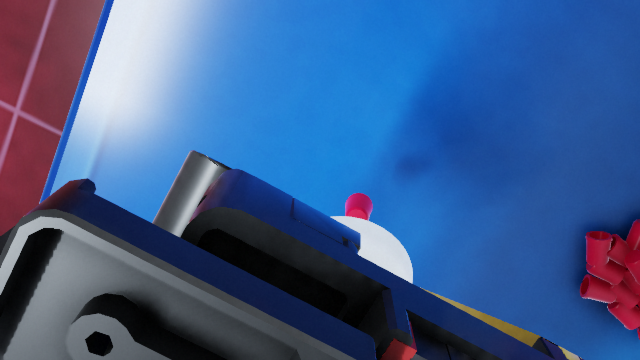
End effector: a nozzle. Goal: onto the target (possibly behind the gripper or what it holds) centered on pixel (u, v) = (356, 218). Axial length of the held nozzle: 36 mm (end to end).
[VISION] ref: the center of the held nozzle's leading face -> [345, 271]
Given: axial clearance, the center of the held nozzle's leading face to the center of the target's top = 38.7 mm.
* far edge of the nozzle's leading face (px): [336, 320]
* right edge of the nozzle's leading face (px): [411, 284]
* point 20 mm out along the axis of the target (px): [351, 246]
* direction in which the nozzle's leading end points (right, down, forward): [0.15, -0.51, 0.85]
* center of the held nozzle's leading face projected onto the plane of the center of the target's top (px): [357, 211]
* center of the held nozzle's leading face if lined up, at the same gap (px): [345, 279]
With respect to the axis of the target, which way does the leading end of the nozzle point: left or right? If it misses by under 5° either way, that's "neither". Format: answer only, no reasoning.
neither
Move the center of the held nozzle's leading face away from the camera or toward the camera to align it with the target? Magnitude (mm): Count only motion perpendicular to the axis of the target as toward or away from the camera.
away, 2.2 mm
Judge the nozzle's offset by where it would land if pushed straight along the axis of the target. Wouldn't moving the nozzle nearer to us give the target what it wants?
No
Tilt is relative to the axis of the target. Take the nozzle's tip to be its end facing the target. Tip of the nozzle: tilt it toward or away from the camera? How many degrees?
Away, 11.4°
